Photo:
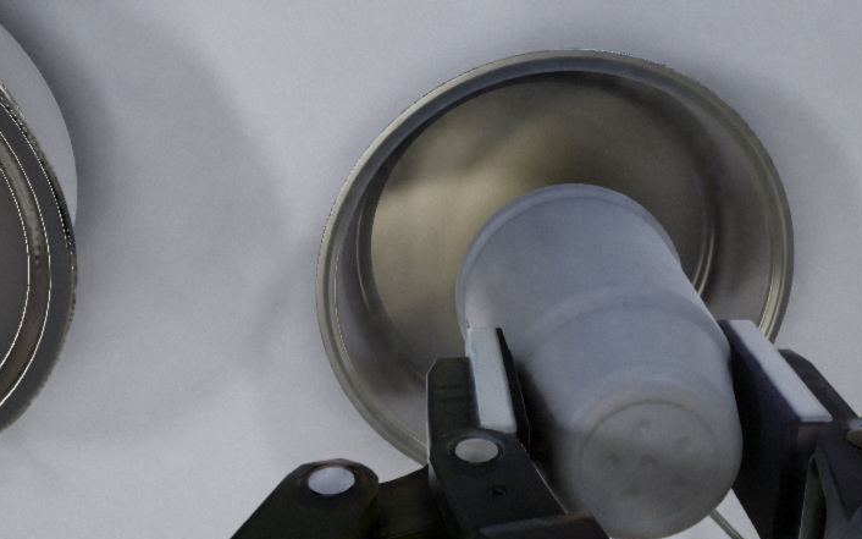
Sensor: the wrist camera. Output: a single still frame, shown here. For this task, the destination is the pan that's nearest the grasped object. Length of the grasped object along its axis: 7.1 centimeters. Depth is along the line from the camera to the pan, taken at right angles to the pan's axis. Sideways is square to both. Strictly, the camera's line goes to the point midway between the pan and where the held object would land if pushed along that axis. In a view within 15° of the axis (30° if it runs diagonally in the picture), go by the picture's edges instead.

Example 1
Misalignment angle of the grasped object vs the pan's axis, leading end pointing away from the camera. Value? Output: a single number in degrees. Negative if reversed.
+4.9
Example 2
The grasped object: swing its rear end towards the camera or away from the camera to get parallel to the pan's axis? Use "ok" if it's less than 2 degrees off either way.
away
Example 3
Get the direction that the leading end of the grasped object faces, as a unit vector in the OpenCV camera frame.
[-0.03, -0.34, 0.94]
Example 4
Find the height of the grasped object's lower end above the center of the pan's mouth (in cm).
0.2
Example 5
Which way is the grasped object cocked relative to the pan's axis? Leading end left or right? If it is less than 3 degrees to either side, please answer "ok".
ok
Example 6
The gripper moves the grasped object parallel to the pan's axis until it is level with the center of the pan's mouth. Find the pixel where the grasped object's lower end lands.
(564, 287)
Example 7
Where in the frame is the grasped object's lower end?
(566, 291)
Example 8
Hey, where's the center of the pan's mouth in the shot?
(557, 292)
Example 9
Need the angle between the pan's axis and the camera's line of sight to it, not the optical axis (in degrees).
26.6
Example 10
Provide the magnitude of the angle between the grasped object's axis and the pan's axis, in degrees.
5.0
